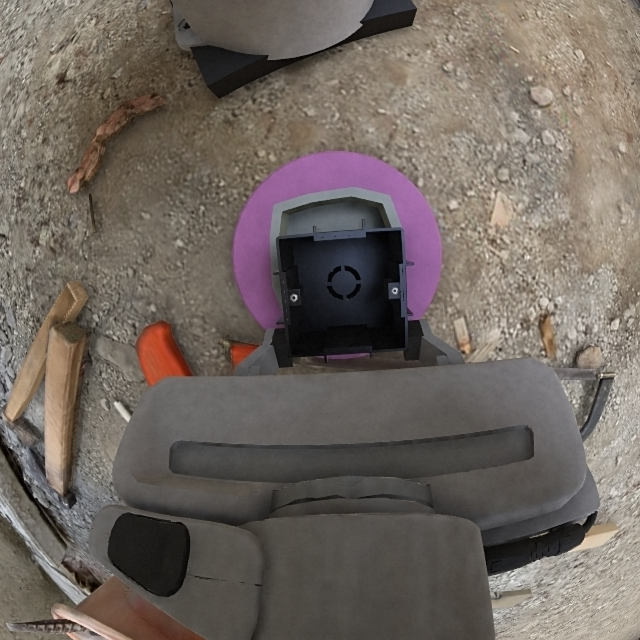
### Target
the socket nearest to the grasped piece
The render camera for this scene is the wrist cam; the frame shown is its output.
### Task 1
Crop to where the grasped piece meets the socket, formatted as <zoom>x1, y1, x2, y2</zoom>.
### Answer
<zoom>190, 140, 480, 430</zoom>
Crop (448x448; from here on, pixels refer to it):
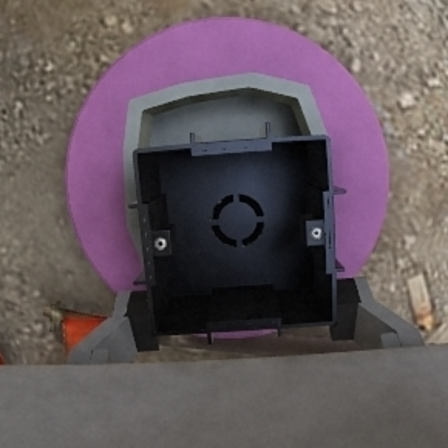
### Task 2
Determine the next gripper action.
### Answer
Shift the grasped piece 5.1 mm to the left and 16.6 mm toward the top of the picture. Then guide it straight in.
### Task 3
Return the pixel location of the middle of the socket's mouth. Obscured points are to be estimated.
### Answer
(225,180)
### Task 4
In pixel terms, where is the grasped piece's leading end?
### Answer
(237,220)
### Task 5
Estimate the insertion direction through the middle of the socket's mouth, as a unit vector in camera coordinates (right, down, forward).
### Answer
[0.08, -0.24, 0.97]
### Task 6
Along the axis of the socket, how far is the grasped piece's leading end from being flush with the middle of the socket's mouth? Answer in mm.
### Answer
Hard to tell when looking along the axis: roughly 0 to 14 mm. A side view would settle it.
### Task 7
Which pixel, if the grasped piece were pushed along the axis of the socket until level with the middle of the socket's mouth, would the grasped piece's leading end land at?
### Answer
(237,219)
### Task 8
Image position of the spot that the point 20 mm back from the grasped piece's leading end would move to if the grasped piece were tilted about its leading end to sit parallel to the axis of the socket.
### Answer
(237,227)
